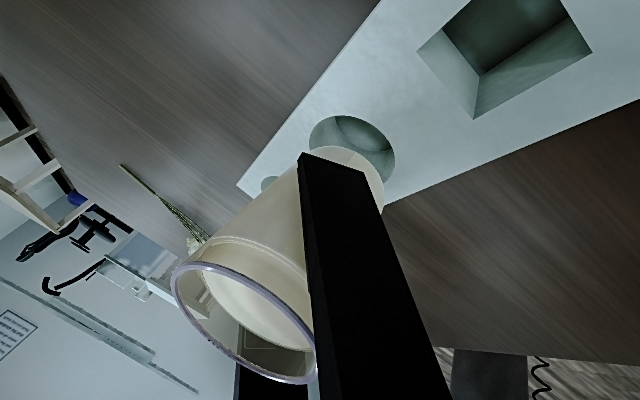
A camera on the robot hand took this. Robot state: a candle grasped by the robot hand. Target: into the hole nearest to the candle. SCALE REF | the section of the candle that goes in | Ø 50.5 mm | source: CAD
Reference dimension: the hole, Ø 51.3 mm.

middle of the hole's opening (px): [349, 156]
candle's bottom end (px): [337, 189]
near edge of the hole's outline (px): [368, 122]
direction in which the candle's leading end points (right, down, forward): [0.39, -0.52, 0.76]
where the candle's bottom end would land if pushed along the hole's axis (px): [352, 162]
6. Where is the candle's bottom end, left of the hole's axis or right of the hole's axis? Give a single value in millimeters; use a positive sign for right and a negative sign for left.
+3.2
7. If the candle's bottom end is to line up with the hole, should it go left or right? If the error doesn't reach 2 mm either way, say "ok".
left
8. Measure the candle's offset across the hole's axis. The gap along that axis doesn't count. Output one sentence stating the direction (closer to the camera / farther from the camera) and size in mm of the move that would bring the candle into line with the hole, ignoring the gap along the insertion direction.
Move it 3.3 mm closer to the camera.
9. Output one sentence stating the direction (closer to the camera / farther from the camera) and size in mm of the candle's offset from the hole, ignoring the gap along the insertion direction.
The candle is 3.3 mm farther from the camera.
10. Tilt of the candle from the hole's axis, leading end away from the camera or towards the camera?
away
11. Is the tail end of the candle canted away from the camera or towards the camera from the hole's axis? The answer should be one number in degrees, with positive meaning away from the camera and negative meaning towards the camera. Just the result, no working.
-15
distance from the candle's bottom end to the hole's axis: 4.6 mm
